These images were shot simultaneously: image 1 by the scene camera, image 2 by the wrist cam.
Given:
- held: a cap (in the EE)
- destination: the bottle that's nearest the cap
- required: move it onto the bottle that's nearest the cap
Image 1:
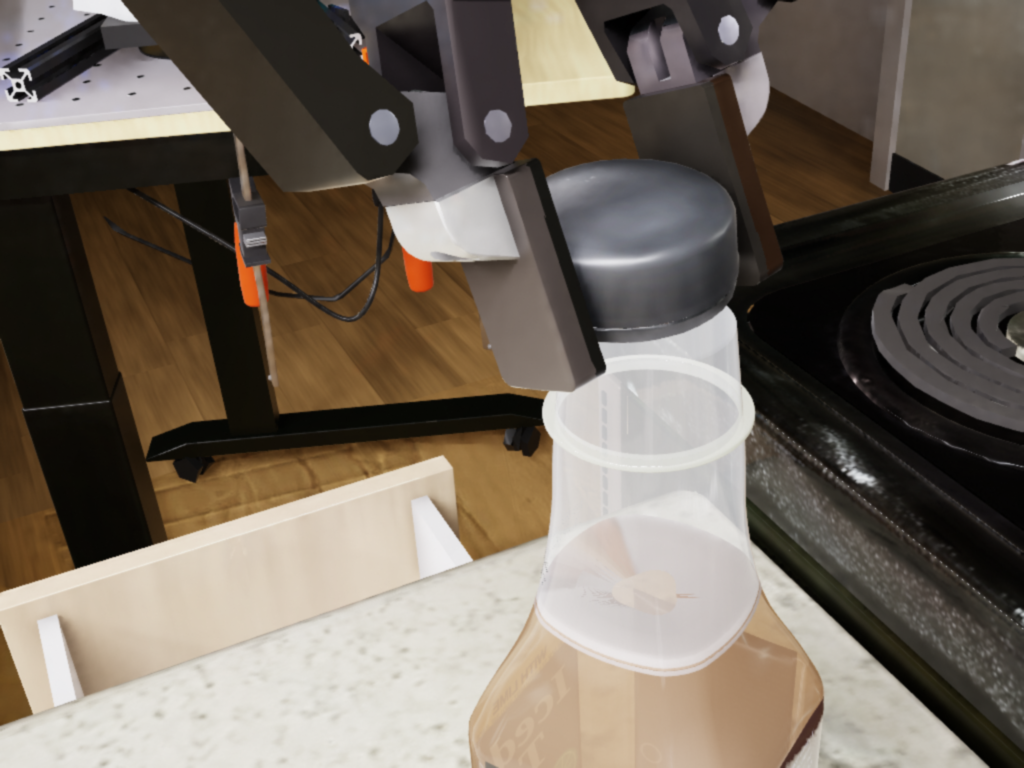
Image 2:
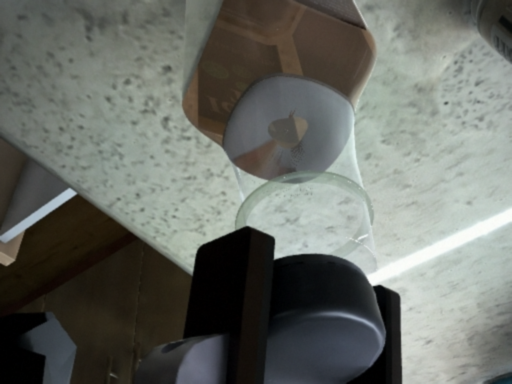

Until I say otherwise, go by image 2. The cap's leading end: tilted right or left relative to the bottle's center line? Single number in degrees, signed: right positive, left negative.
-4
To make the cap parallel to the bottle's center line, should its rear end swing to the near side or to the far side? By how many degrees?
1° to the near side
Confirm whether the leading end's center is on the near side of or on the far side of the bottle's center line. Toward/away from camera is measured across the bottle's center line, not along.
Far side
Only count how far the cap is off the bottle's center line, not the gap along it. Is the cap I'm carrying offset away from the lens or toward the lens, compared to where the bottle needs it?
It's offset away from the lens.
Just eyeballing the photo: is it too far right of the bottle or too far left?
It's too far left.
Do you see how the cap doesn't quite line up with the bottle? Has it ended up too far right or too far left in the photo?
It's ended up too far left.
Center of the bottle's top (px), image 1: [648, 320]
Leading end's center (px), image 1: [624, 283]
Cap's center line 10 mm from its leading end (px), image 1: [623, 234]
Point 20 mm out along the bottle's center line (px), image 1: [648, 215]
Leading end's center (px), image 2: [293, 303]
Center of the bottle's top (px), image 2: [318, 277]
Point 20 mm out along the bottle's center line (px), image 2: [332, 347]
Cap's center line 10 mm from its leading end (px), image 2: [302, 337]
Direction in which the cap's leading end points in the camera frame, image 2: [-0.16, -0.67, 0.72]
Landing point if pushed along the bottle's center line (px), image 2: [291, 291]
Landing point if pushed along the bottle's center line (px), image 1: [624, 302]
